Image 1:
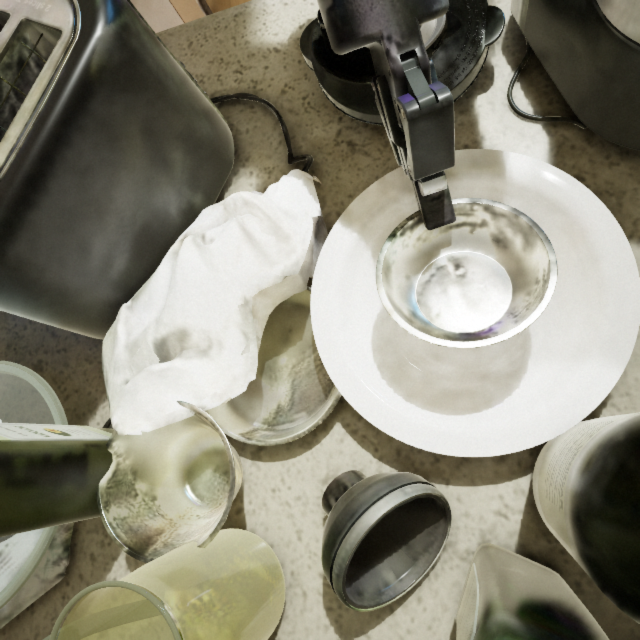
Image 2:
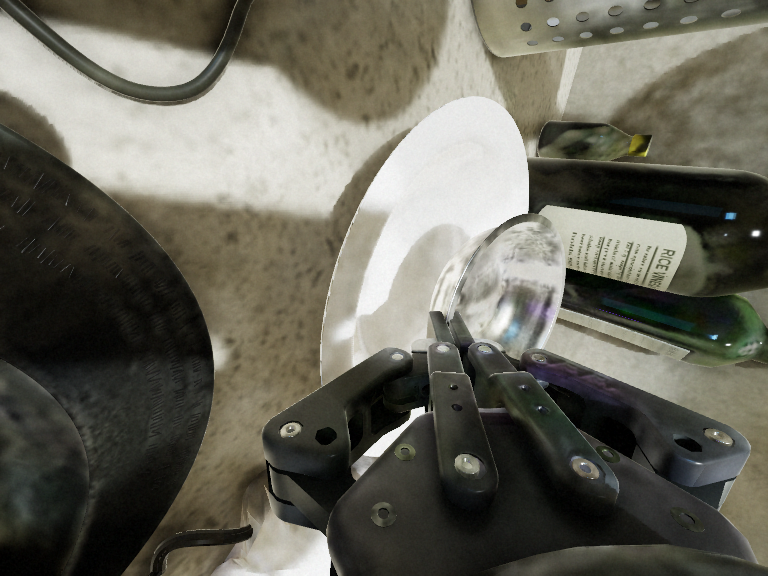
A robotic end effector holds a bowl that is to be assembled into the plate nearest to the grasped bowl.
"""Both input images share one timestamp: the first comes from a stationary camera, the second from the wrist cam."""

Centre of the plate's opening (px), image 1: (462, 293)
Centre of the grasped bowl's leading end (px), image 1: (462, 291)
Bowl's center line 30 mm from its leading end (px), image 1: (462, 268)
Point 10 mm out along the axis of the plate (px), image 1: (462, 289)
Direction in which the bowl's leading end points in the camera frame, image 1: [0.24, 0.45, 0.86]
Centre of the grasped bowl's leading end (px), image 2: (470, 298)
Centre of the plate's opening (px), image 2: (457, 294)
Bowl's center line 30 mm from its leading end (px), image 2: (511, 313)
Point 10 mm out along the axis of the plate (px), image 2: (471, 299)
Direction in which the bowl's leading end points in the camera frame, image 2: [-0.58, -0.26, 0.77]
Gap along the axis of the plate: 9 mm
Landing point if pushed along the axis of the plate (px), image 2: (458, 294)
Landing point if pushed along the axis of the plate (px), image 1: (463, 294)
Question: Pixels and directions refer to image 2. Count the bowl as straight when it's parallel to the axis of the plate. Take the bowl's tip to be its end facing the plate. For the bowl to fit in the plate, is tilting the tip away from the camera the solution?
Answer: No
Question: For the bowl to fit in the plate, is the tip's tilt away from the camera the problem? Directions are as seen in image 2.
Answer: Yes
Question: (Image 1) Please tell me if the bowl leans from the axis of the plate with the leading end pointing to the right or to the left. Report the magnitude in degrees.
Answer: Left, 1°
